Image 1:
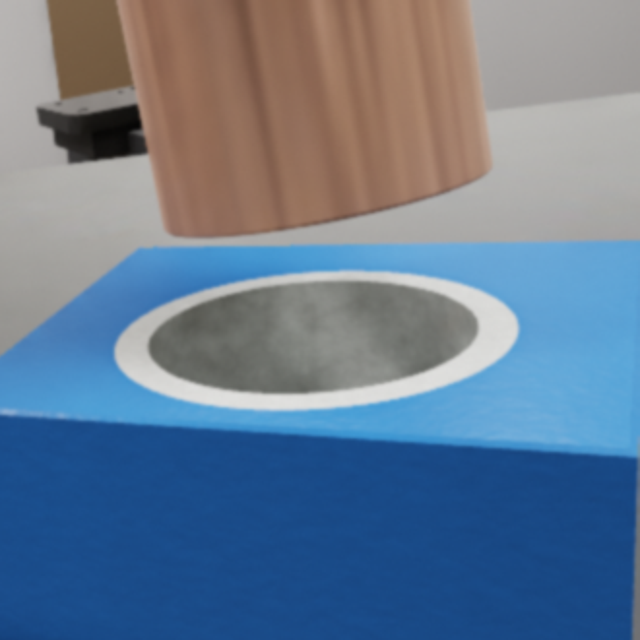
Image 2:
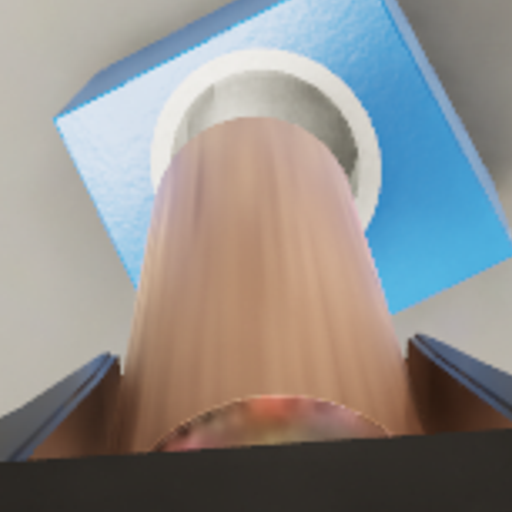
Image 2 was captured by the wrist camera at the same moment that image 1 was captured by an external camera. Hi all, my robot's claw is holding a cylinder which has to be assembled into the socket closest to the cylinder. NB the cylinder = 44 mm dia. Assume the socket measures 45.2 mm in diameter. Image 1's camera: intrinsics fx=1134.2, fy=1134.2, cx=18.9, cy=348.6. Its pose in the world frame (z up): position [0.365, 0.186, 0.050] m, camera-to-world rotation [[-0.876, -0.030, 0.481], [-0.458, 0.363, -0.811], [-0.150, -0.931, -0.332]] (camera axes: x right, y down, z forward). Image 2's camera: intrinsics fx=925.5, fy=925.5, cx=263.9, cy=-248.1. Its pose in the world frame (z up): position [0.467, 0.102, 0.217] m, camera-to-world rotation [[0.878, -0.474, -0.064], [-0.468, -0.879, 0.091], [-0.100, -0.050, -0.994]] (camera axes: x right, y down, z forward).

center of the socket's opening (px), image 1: (307, 330)
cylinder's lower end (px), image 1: (322, 197)
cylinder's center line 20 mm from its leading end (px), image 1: (296, 52)
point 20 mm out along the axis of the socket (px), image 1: (297, 193)
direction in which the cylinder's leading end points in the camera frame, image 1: [0.23, 0.95, 0.22]
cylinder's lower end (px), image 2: (253, 218)
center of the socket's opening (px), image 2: (264, 165)
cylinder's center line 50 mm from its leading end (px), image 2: (262, 356)
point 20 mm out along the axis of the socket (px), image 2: (255, 202)
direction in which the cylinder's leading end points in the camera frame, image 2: [-0.04, 0.05, 1.00]
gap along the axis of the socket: 18.3 mm
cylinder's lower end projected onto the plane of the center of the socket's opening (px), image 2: (262, 183)
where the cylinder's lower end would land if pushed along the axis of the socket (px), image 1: (329, 322)

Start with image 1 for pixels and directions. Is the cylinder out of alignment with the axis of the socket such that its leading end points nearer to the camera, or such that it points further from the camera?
nearer

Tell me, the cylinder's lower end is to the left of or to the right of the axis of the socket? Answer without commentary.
right

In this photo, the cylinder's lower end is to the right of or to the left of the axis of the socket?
right

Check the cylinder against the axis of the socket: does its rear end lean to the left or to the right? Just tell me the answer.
left

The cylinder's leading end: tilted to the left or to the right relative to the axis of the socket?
right

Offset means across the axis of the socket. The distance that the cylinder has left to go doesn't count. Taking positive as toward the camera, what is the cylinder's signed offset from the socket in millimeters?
-2.7 mm

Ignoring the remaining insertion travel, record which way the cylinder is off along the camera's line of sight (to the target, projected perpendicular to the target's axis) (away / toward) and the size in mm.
Away, 2.7 mm
